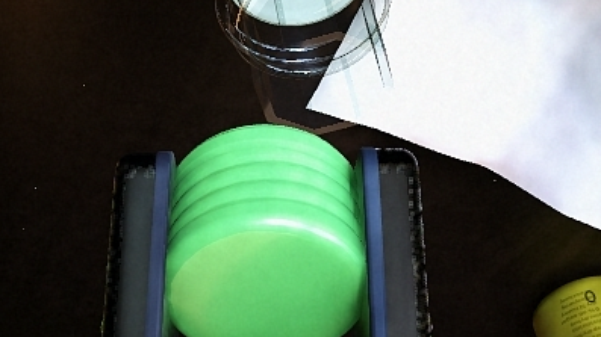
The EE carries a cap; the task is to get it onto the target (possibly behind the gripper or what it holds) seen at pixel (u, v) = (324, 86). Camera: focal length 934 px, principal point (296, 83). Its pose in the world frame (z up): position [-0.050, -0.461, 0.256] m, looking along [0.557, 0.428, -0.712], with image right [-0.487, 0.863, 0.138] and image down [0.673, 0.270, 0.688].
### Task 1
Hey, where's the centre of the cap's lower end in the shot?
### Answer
(264, 195)
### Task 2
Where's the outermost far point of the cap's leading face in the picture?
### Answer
(278, 260)
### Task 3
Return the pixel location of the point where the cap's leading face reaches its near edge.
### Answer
(249, 121)
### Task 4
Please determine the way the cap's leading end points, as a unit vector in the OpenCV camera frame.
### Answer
[-0.03, -0.60, 0.80]
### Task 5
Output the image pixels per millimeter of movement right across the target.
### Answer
7.1
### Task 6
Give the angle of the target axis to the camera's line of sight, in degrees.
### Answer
45°
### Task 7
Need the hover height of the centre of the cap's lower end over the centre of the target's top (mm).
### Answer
14.7 mm
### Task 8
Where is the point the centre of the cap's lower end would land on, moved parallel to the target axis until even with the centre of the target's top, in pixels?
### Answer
(253, 116)
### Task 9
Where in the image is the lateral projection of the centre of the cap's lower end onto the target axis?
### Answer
(342, 164)
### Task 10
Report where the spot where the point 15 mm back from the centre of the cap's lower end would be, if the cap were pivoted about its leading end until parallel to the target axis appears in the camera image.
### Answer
(278, 291)
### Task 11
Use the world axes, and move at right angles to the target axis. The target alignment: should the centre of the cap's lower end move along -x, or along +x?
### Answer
-x
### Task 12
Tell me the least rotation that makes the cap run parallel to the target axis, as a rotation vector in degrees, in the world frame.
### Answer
[-9, 3, 0]
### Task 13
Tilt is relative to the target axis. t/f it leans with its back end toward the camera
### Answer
true
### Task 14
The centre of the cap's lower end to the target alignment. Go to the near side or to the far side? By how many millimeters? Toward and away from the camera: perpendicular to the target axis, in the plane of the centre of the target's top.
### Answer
Near side, 3.2 mm
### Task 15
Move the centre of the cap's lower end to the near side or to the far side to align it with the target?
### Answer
Near side
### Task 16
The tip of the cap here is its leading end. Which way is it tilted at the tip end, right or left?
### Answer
right
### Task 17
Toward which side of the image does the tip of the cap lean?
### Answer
Right
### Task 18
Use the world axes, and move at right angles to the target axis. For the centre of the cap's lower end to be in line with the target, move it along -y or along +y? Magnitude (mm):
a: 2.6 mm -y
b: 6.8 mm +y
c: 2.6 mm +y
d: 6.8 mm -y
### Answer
b
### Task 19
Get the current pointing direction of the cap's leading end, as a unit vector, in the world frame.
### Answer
[0.06, 0.16, -0.99]
